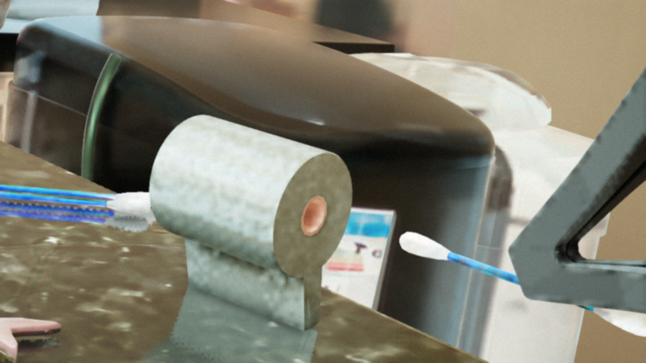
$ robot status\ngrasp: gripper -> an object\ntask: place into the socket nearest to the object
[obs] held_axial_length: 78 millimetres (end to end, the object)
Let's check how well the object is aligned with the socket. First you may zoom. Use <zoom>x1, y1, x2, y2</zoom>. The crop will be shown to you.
<zoom>260, 100, 510, 350</zoom>
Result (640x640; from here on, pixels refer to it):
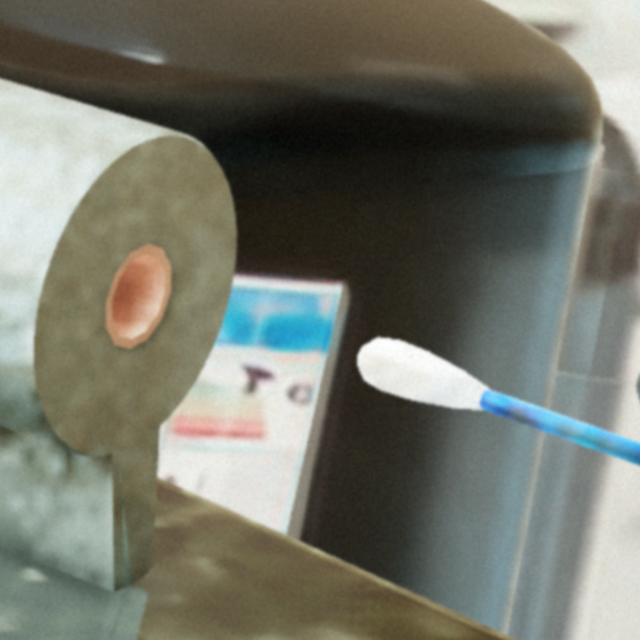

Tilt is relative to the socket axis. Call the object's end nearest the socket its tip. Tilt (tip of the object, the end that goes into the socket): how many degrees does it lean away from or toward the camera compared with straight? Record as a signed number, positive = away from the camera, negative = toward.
4.0°

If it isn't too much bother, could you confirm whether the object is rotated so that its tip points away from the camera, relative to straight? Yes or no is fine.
Yes

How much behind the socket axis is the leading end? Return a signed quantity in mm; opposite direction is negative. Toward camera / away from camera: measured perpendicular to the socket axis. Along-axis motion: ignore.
0.5
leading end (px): (362, 355)
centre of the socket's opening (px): (138, 296)
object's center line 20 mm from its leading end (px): (513, 408)
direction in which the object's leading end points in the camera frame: [-0.75, -0.25, 0.61]
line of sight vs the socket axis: 56.5 degrees
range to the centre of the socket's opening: 36.8 cm
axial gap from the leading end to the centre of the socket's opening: 29.7 mm
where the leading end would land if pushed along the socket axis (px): (146, 283)
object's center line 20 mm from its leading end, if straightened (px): (520, 408)
